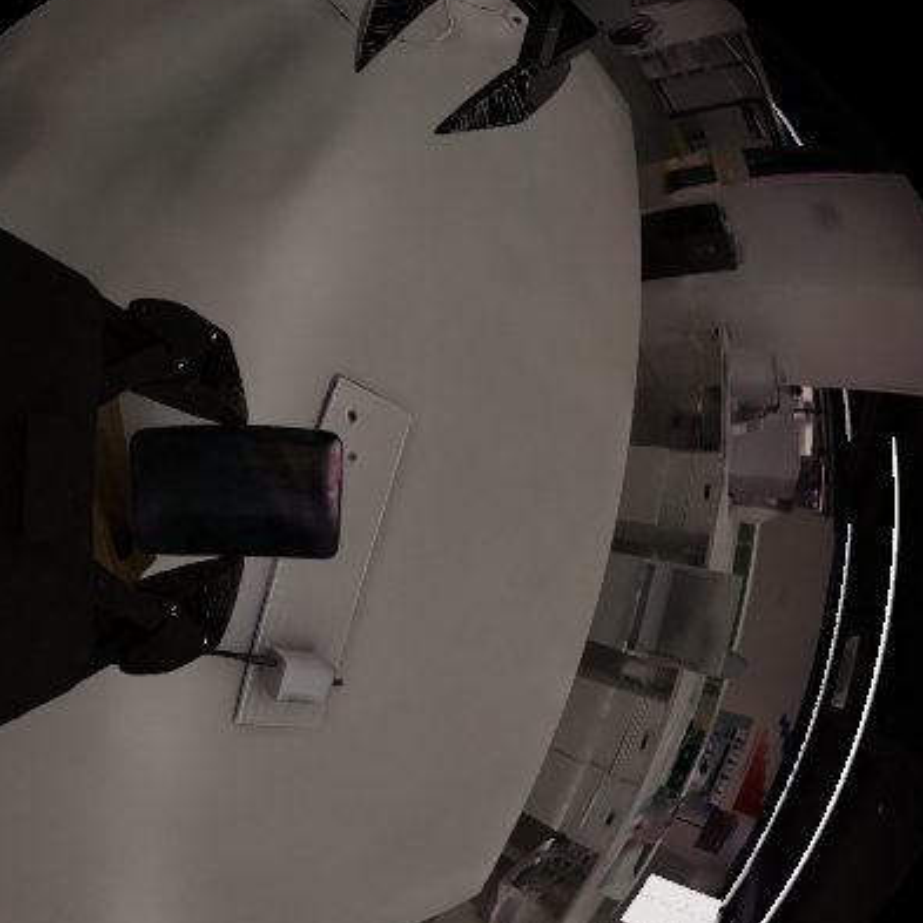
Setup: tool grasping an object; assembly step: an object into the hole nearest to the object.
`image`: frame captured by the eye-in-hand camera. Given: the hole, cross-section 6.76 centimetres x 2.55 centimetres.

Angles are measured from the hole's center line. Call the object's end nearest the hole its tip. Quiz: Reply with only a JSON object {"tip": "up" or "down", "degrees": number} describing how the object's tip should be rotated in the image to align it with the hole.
{"tip": "down", "degrees": 14}
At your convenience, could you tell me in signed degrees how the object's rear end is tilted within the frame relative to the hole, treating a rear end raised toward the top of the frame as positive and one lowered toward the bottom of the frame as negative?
-14°
